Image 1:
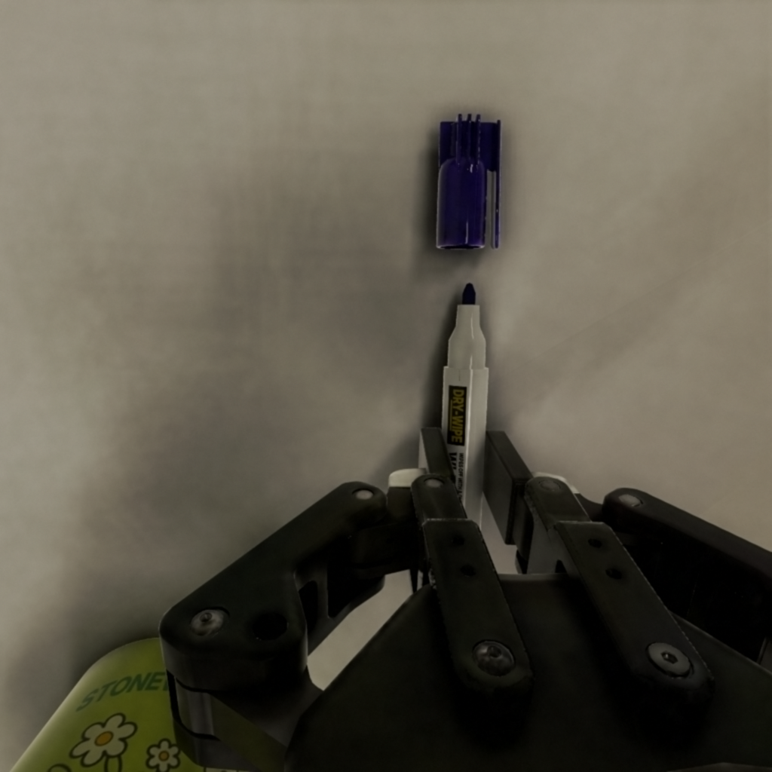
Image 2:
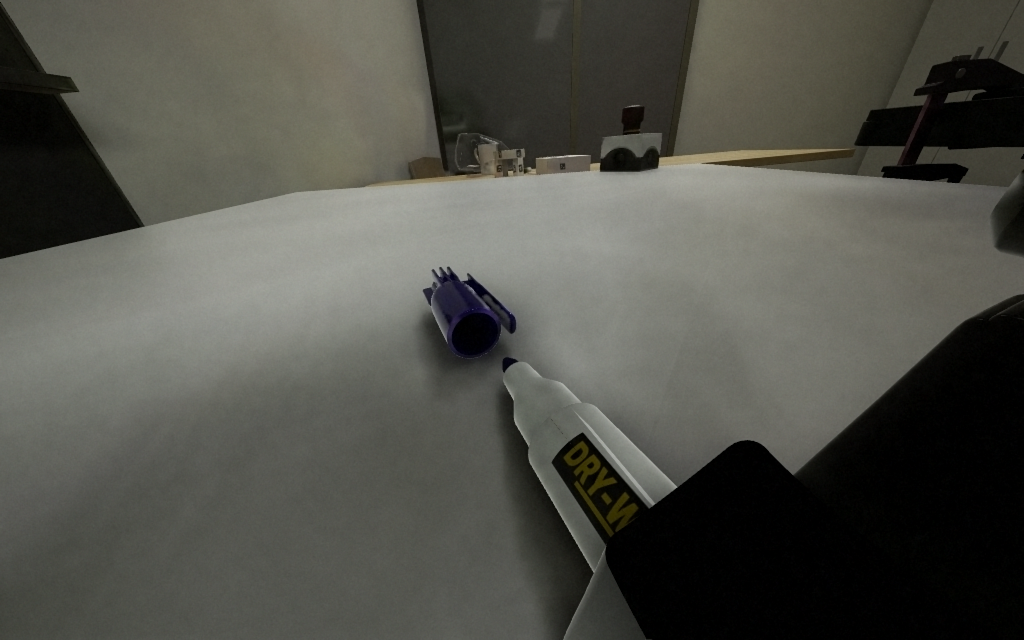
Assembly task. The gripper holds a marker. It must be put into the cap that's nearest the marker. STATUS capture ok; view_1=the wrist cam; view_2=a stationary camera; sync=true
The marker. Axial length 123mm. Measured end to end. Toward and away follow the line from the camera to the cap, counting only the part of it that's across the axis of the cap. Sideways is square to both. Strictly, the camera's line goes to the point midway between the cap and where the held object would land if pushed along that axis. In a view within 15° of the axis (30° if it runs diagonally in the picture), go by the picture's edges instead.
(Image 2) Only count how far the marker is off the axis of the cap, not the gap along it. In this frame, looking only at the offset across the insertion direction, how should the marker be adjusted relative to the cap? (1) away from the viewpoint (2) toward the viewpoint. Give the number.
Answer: 2
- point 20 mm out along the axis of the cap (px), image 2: (504, 377)
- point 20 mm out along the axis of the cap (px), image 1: (458, 309)
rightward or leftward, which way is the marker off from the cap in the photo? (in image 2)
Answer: rightward
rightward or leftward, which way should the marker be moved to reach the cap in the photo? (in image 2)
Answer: leftward
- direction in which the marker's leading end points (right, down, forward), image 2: [-0.39, -0.38, 0.84]
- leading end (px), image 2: (505, 359)
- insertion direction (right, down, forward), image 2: [-0.41, -0.43, 0.80]
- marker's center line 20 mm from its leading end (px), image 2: (543, 408)
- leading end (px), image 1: (469, 282)
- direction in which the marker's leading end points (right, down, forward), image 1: [0.02, -0.99, -0.12]
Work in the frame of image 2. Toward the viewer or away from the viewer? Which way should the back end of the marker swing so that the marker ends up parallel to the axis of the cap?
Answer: away
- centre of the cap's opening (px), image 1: (460, 247)
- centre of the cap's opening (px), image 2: (475, 334)
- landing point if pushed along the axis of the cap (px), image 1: (470, 247)
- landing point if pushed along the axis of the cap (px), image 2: (489, 338)
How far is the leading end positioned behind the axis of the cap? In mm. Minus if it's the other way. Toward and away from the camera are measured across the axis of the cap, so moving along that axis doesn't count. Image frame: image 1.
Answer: 3
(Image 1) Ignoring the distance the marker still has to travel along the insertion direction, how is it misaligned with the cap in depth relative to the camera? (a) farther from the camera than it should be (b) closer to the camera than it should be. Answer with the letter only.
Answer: a
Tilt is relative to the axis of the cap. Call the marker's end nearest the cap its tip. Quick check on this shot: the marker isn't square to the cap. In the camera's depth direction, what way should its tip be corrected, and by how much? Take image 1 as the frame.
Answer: Toward the camera, 4°
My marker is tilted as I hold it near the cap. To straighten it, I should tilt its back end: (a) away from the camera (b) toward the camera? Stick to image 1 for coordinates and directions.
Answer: a
